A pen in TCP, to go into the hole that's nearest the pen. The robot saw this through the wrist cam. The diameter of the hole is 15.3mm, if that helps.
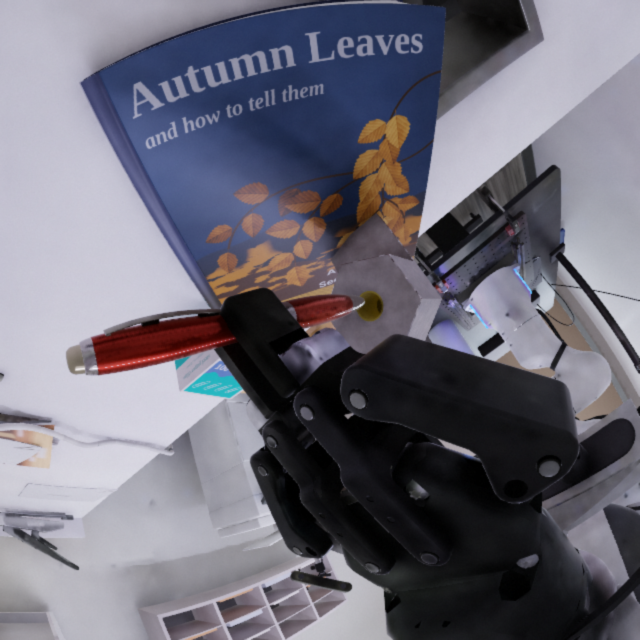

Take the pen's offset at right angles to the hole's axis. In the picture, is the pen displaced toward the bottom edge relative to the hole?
No
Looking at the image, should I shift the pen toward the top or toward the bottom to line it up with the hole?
Shift it toward the bottom of the image.
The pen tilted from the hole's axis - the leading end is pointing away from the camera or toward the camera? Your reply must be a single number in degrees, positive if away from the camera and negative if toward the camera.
-6
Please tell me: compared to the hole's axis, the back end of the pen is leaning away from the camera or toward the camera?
away
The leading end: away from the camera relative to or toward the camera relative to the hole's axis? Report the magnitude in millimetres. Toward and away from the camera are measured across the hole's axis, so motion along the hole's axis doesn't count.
toward, 2 mm
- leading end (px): [362, 301]
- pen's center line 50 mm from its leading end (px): [292, 315]
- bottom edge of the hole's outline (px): [370, 319]
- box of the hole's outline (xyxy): [357, 292, 381, 319]
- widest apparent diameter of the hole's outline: 27 px
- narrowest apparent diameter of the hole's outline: 24 px
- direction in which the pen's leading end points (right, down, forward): [0.67, -0.15, 0.73]
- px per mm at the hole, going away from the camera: 1.6
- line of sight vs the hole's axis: 27°
